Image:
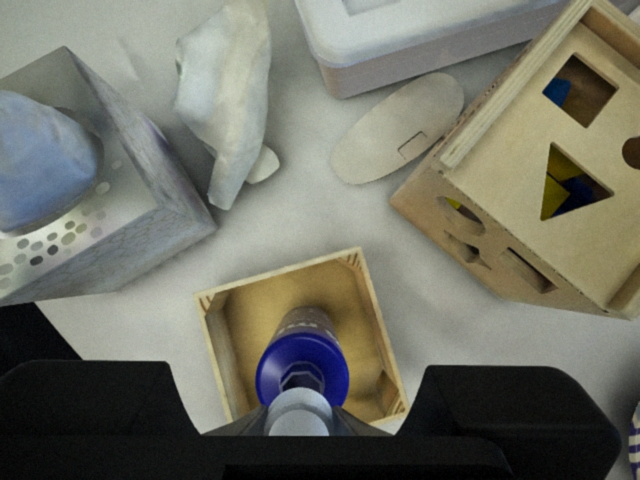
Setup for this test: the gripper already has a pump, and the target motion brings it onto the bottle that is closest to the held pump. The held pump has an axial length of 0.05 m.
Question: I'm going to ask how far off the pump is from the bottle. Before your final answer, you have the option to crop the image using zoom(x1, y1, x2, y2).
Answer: zoom(230, 340, 370, 480)
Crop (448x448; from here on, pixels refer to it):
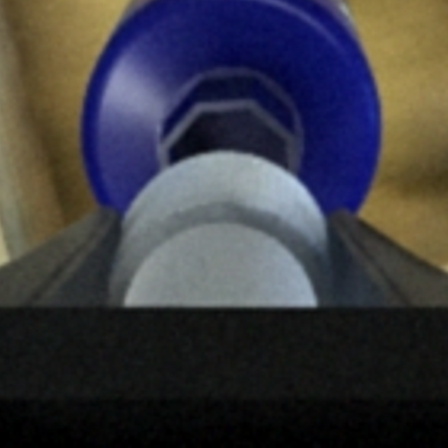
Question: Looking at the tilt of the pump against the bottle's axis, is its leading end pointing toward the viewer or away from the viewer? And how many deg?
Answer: 1 degree away
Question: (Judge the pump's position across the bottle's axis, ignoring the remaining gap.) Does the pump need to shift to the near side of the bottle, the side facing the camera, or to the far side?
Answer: near
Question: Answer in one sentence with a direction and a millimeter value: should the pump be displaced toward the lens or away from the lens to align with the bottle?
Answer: It should be displaced 2 mm toward the lens.
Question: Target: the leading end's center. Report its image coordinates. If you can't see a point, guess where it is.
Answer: (223, 263)
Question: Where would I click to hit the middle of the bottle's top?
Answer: (228, 171)
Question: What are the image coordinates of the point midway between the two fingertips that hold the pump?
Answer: (215, 236)
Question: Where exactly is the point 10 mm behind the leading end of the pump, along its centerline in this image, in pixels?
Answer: (221, 298)
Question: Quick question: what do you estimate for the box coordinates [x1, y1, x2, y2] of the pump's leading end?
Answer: [113, 151, 332, 378]
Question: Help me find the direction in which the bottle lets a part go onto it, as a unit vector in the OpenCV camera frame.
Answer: [-0.03, 0.07, 1.00]
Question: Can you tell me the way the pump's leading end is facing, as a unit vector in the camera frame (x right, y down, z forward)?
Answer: [-0.03, 0.08, 1.00]
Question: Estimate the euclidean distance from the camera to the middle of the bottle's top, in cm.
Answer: 19.4 cm
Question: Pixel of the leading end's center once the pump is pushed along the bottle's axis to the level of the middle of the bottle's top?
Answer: (228, 186)
